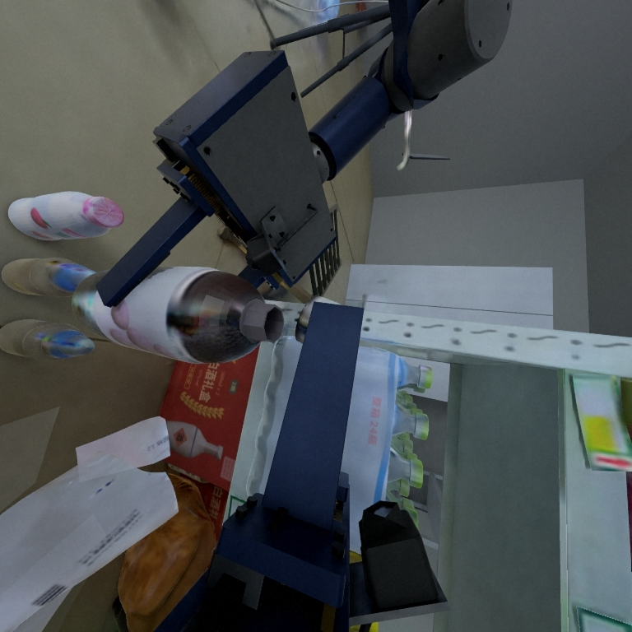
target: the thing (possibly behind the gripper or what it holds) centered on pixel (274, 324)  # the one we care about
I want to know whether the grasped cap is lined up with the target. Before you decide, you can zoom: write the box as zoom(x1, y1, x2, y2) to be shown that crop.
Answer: zoom(250, 270, 350, 370)
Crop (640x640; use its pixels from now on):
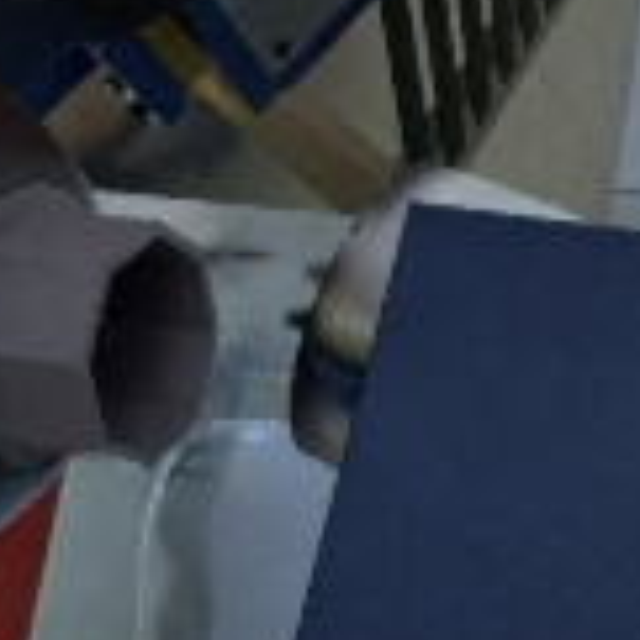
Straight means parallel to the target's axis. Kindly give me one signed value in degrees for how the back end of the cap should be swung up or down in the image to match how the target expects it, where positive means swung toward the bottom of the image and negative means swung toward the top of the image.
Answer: -15.9°
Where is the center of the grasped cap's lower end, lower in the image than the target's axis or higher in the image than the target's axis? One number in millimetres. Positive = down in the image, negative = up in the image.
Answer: -6.3
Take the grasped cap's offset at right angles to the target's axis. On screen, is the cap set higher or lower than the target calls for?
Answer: higher
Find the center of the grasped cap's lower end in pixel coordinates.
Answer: (378, 311)
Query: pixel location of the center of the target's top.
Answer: (156, 346)
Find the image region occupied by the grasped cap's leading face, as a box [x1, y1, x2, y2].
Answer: [288, 160, 455, 458]
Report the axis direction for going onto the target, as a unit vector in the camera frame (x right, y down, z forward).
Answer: [-0.93, -0.10, 0.35]
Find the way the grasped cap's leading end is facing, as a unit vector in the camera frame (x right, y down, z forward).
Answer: [-0.87, -0.37, 0.33]
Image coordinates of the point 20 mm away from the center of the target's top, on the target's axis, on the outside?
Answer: (330, 369)
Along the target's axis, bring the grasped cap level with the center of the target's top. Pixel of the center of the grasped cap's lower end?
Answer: (167, 287)
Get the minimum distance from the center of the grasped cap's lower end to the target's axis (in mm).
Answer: 6.3
